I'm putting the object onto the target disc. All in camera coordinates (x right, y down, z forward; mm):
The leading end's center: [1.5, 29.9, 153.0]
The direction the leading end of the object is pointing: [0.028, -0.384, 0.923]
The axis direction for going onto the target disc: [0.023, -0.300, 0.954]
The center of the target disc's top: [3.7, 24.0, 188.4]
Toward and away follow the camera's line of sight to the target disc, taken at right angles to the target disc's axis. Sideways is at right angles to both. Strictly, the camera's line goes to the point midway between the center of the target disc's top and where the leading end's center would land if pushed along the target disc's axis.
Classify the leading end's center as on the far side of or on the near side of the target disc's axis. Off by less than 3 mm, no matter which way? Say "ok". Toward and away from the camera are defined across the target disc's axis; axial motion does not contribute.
Near side
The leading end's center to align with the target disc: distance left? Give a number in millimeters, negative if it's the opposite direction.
-1.5
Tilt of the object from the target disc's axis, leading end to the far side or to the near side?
Near side
